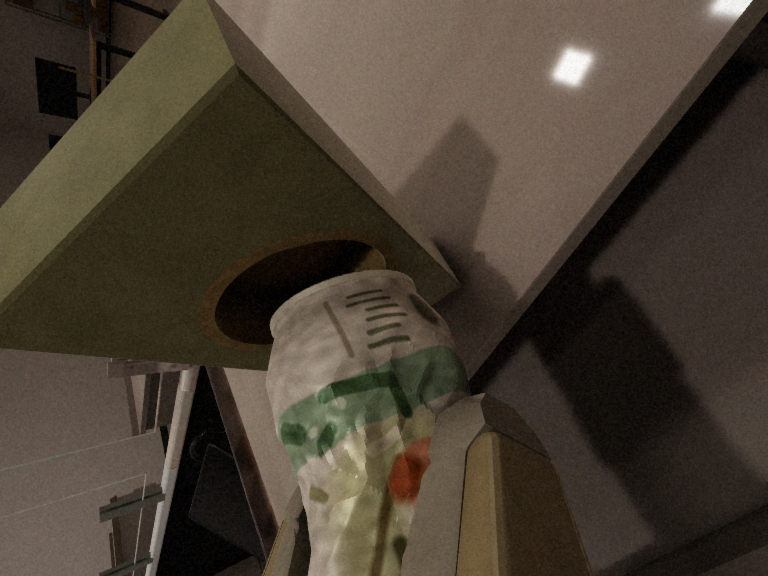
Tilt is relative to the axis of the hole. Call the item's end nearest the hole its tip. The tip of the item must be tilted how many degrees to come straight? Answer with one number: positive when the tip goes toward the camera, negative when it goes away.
-4°

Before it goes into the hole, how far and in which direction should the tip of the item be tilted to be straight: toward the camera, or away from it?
4° away from the camera

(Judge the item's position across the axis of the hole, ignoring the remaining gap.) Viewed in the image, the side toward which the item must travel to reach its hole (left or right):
Left

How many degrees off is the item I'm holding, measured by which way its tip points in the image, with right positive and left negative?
6°

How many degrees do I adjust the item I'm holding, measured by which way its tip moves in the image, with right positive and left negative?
-6°
